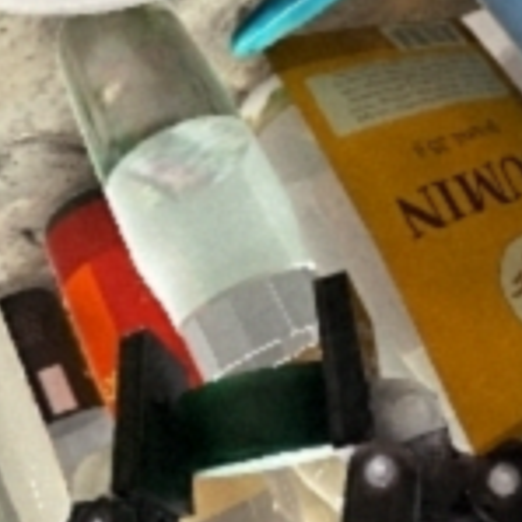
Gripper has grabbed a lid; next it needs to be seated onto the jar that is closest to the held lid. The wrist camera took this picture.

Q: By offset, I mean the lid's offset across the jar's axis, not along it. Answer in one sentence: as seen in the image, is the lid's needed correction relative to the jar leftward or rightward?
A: Its needed correction is rightward.

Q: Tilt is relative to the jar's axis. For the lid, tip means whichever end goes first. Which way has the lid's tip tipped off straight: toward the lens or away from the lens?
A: Away from the lens, by 6°.

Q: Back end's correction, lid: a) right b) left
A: a

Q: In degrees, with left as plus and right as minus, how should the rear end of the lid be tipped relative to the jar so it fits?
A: -14°
